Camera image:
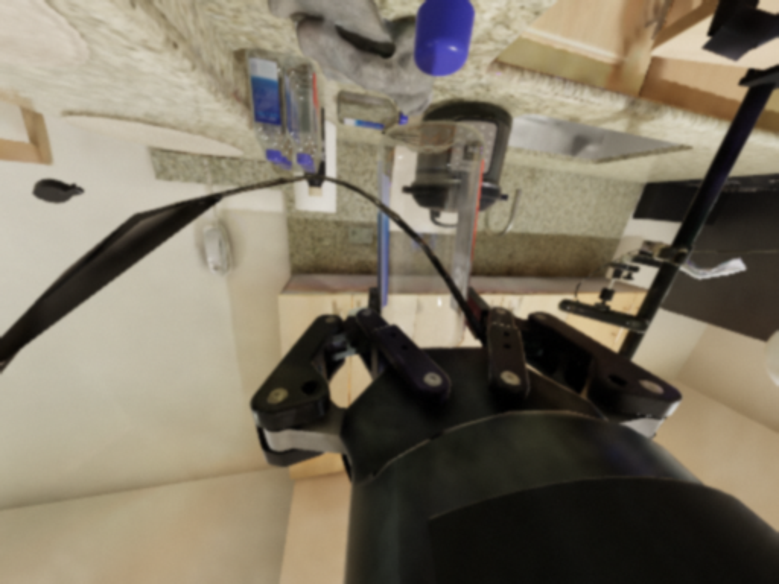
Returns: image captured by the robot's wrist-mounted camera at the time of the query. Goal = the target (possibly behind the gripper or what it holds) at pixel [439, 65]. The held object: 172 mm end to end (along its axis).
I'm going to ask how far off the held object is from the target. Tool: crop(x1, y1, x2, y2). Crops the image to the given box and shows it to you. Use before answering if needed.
crop(260, 0, 580, 320)
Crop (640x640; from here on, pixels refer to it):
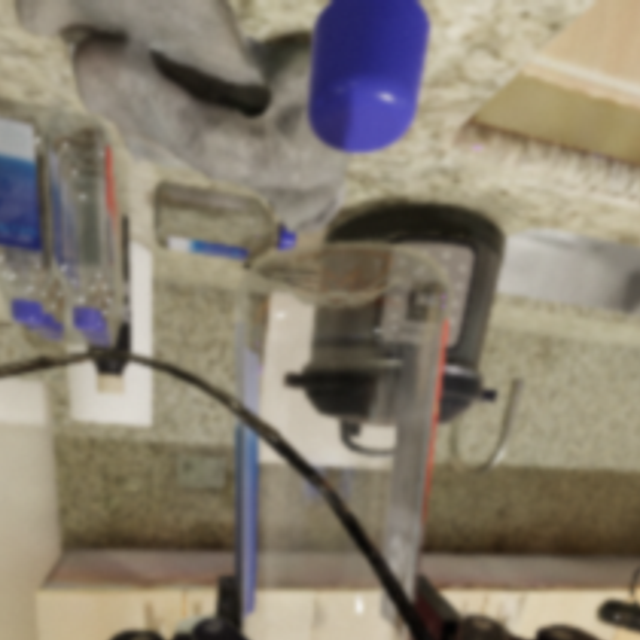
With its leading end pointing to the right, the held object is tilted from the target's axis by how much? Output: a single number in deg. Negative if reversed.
-4
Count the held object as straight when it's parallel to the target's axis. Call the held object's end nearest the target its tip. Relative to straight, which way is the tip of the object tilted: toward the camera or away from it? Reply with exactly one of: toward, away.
away
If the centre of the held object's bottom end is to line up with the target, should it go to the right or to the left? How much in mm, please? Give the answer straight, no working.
1.1 mm right
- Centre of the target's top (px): (358, 130)
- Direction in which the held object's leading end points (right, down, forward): [0.01, -0.96, -0.28]
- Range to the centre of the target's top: 18.7 cm
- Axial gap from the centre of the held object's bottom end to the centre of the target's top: 36.2 mm
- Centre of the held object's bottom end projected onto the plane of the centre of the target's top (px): (356, 121)
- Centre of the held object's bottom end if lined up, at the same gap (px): (341, 278)
